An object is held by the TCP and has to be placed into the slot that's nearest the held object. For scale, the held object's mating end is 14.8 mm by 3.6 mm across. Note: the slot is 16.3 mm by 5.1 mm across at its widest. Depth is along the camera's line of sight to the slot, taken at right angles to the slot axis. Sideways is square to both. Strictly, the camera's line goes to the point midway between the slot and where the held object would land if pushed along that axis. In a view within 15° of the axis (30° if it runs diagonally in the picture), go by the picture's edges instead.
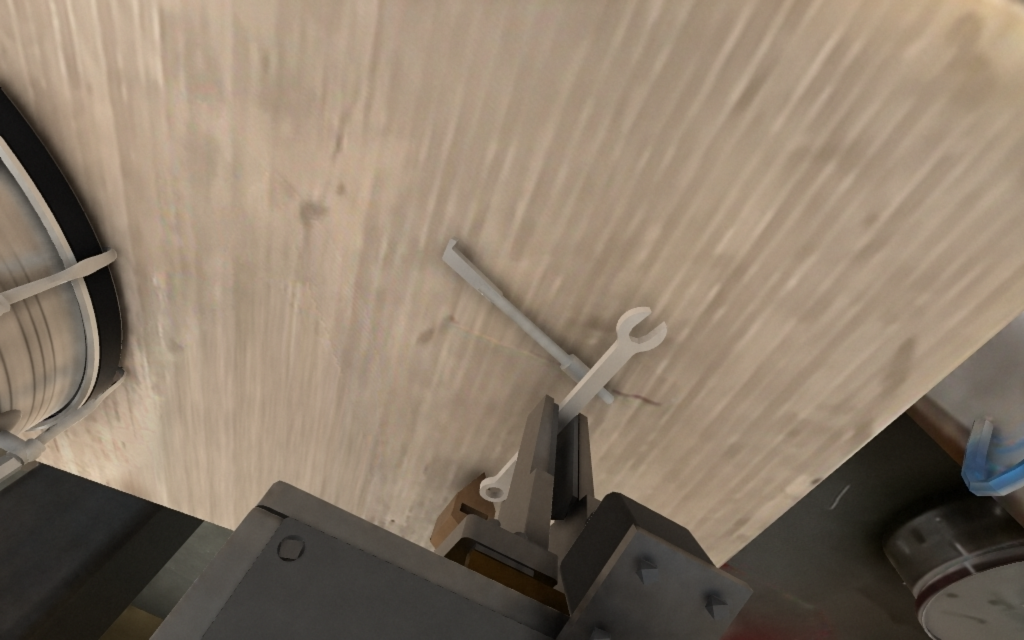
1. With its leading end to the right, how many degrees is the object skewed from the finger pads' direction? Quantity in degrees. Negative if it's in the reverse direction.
0
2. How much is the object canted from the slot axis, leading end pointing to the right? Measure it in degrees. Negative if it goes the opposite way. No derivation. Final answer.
-1
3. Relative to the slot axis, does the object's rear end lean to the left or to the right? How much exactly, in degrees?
1° right
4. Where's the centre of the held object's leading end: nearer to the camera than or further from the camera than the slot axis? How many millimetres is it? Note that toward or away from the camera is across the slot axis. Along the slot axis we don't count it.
2.9 mm nearer
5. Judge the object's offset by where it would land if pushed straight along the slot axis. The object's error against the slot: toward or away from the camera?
Toward
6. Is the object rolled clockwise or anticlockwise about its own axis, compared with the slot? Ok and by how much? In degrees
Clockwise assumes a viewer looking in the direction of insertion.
6° anticlockwise
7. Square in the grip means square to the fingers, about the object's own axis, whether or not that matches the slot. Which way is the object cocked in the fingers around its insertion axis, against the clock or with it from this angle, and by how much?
Against the clock, 6°
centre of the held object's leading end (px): (487, 497)
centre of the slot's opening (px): (474, 513)
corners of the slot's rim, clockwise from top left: (462, 502), (488, 515), (486, 523), (459, 510)
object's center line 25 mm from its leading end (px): (512, 470)
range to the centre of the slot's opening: 24.1 cm
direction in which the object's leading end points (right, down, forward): [-0.49, 0.72, 0.49]
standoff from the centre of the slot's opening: 19.6 mm
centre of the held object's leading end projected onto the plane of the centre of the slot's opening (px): (471, 516)
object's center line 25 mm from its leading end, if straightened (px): (511, 469)
